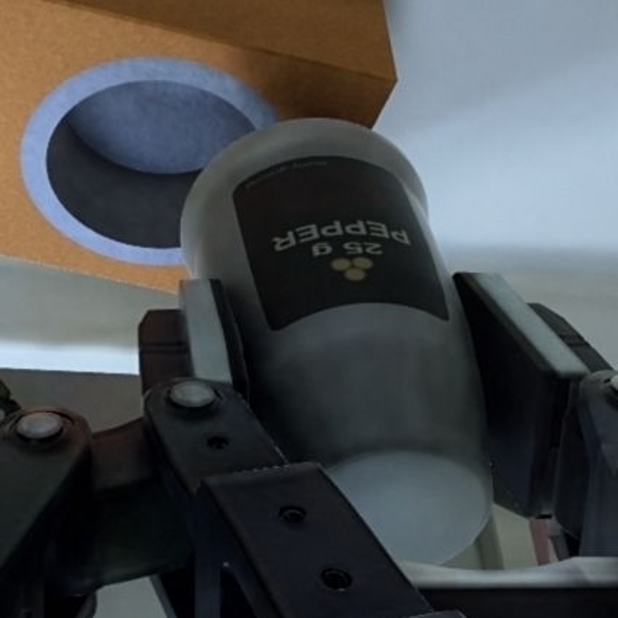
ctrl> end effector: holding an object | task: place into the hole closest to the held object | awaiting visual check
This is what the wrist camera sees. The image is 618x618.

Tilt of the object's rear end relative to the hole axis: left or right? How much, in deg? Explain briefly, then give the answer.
Leading end at (301, 223)
50 mm back along its center line: (355, 411)
If it were straight, that would be at (315, 448)
The difference has a component of 35.9 px right
At about 6.68 px/mm, that's 35.9 / 6.68 = 5.4 mm
Its rear end leans asin(5.4 / 50) = 6° that way, so its leading end points left
=> 6° right
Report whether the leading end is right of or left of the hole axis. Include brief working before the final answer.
Leading end at (301, 223), hole at (156, 170)
Gap along the axis ≈ 19.8 mm
Pushed straight in, it lands at (296, 155)
Its miss has a component of 140.3 px right
Scale that way ≈ 4.83 px/mm
Offset = 140.3 / 4.83 = 29.0 mm
=> Right
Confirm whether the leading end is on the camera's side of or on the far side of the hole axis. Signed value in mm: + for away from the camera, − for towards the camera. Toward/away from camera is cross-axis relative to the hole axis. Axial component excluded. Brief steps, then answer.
Leading end at (301, 223), hole at (156, 170)
Gap along the axis ≈ 19.8 mm
Pushed straight in, it lands at (296, 155)
Its miss has a component of 15.9 px towards the camera
Scale that way ≈ 3.62 px/mm
Offset = 15.9 / 3.62 = 4.4 mm
=> -4.4
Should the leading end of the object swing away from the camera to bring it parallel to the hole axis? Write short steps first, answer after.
Leading end at (301, 223)
50 mm back along its center line: (355, 411)
If it were straight, that would be at (315, 448)
The difference has a component of 33.4 px towards the camera
At about 3.79 px/mm, that's 33.4 / 3.79 = 8.8 mm
Its rear end leans asin(8.8 / 50) = 10° that way, so its leading end points away from the camera
=> No
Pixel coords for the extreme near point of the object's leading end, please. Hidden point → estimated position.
(305, 115)
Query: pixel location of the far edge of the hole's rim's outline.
(160, 248)
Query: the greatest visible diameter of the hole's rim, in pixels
223
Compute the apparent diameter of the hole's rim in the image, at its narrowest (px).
167
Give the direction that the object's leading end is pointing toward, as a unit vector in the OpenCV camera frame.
[0.00, -0.55, 0.84]
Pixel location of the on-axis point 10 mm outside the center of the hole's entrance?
(153, 203)
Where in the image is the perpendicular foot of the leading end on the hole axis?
(150, 237)
